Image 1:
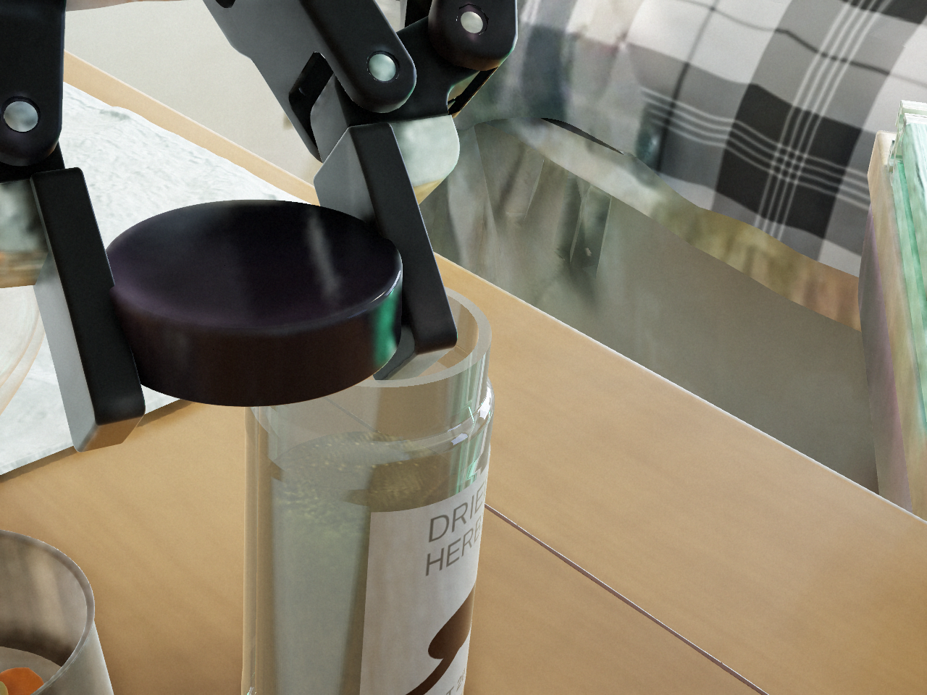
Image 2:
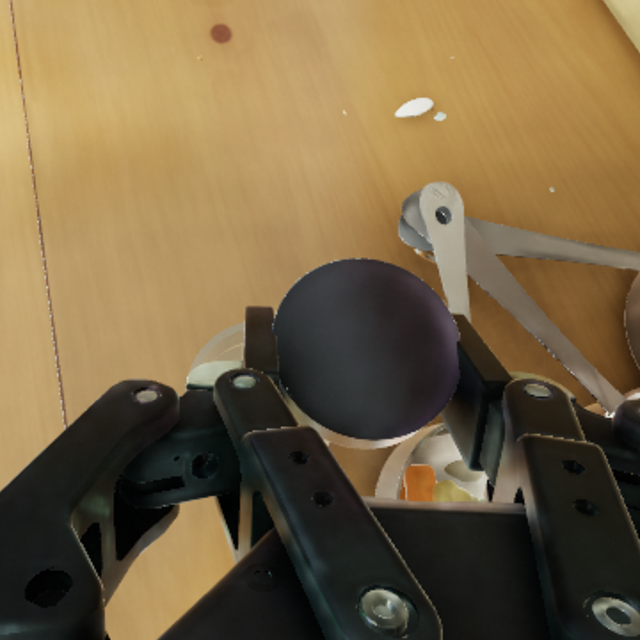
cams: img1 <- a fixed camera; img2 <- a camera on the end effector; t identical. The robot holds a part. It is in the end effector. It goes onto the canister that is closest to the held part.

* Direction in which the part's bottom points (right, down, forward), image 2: [0.01, 0.42, 0.91]
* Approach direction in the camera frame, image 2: [0.03, 0.44, 0.90]
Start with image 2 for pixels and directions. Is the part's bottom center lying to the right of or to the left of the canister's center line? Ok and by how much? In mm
20.9 mm right
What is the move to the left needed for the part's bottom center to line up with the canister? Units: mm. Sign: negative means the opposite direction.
+20.9
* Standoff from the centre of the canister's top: 7.3 mm
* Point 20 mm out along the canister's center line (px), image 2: [262, 367]
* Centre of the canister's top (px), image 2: [261, 391]
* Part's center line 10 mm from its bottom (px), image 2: [364, 345]
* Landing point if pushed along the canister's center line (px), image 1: [253, 372]
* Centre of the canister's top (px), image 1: [374, 325]
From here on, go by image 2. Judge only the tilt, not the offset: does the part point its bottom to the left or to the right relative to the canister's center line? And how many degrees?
1.7° left
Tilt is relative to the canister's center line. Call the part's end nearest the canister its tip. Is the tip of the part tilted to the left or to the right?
The tip is tilted to the left.
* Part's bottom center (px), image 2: [357, 357]
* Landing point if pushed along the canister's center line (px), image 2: [353, 366]
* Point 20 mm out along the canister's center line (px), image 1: [381, 214]
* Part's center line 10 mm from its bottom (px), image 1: [252, 271]
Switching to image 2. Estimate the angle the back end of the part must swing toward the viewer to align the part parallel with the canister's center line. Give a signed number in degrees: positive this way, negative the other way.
-0.9
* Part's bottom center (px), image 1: [254, 330]
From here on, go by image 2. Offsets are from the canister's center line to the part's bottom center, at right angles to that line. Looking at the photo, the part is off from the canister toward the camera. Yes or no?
No
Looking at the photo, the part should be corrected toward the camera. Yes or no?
Yes
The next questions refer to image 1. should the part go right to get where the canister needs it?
yes
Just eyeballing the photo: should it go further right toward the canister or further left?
It should go further right.
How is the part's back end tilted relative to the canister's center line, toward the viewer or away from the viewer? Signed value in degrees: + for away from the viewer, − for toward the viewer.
+0.6
